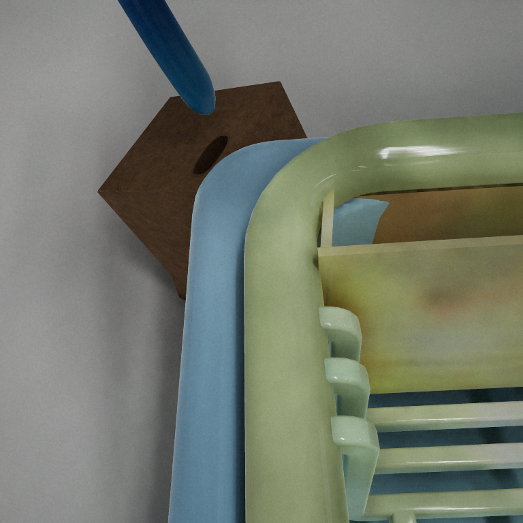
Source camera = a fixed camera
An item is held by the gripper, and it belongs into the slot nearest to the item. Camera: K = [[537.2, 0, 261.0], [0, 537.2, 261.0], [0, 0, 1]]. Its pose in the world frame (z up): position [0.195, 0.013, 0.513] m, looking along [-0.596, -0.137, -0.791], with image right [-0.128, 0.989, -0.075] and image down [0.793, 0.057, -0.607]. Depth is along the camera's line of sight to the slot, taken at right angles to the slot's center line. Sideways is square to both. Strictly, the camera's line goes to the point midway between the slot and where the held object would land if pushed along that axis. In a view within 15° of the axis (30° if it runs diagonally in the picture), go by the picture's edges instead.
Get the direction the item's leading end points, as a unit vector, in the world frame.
[0.04, 0.37, -0.93]
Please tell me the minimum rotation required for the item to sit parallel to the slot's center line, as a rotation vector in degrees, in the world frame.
[0, 0, 0]
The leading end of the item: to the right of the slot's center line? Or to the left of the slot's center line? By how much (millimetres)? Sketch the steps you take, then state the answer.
Leading end at (211, 111), slot at (210, 154)
Gap along the axis ≈ 11.1 mm
Pushed straight in, it lands at (230, 142)
Its miss has a component of 22.7 px right
Scale that way ≈ 3.52 px/mm
Offset = 22.7 / 3.52 = 6.4 mm
=> right, 6.4 mm
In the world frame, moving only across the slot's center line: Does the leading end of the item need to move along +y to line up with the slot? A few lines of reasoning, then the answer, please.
Move right ≈ -6.5 mm, along [-0.50, 0.81, 0.30]
Move to the far side ≈ 0.0 mm, along [-0.86, -0.45, -0.22]
y: -6.5 × 0.81 + 0.0 × -0.45 = -5.3 mm
=> no
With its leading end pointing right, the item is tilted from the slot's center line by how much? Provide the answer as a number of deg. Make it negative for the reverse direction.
0
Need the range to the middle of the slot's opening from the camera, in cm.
15.6 cm
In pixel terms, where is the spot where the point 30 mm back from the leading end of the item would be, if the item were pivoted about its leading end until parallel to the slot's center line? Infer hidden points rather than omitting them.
(148, 7)
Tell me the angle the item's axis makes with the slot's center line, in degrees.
0°
